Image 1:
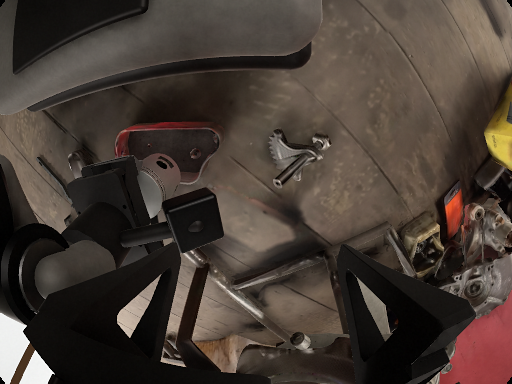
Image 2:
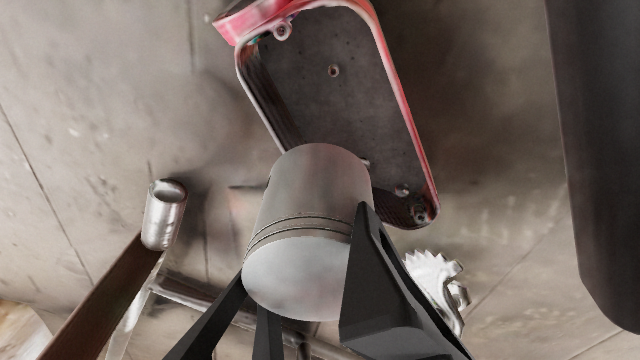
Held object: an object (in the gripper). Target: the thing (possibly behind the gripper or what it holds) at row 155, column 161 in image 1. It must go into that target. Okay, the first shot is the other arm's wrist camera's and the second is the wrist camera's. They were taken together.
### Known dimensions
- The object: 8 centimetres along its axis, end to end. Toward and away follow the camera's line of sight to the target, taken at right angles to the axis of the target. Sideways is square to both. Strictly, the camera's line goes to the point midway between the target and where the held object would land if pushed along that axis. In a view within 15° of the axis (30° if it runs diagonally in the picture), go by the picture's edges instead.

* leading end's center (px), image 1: (160, 175)
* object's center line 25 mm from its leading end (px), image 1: (153, 181)
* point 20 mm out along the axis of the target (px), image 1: (155, 159)
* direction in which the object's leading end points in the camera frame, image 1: [-0.01, -0.40, 0.91]
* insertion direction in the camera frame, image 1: [0.01, -0.45, 0.89]
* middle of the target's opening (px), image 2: (348, 147)
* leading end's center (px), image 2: (319, 186)
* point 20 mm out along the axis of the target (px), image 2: (347, 164)
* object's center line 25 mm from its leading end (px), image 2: (317, 213)
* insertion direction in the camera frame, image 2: [0.10, -0.61, 0.78]
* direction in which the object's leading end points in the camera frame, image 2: [0.04, -0.61, 0.79]
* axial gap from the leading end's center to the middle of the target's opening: 25 mm
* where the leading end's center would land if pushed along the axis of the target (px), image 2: (323, 165)
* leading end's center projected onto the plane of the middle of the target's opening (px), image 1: (166, 168)

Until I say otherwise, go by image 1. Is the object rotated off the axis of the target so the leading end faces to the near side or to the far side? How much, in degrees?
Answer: 3 degrees to the far side

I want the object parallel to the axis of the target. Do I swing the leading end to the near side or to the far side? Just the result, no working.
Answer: near side

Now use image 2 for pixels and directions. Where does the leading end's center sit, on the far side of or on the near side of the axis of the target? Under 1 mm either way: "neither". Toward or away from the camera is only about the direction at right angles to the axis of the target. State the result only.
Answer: far side

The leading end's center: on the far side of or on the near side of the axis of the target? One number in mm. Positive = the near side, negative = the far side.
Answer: -17
